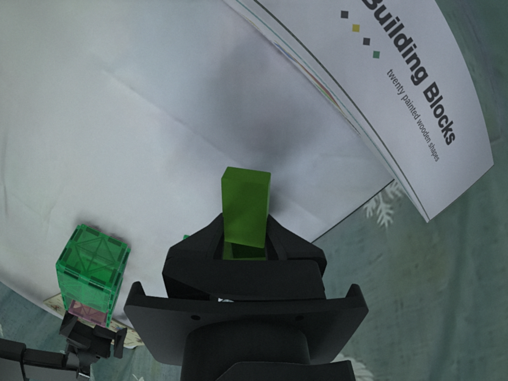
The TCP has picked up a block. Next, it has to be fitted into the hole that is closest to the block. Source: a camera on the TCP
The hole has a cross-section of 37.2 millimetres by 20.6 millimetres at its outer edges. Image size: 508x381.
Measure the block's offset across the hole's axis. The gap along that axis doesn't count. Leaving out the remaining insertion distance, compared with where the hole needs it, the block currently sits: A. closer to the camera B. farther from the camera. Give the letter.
A
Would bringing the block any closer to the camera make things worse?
Yes
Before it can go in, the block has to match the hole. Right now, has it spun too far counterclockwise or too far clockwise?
clockwise
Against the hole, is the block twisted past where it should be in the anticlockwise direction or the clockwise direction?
clockwise
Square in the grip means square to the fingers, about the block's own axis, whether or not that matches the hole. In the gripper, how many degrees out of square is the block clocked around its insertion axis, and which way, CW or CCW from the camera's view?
11.5° CW
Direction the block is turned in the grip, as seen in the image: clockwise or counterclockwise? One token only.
clockwise
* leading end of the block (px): [245, 238]
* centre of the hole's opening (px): [251, 248]
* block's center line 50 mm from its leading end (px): [249, 185]
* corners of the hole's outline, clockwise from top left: [230, 240], [272, 238], [274, 256], [229, 258]
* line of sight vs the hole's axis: 40.2°
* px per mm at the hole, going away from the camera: 0.9
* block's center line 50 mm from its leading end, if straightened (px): [240, 184]
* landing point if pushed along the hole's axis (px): [247, 257]
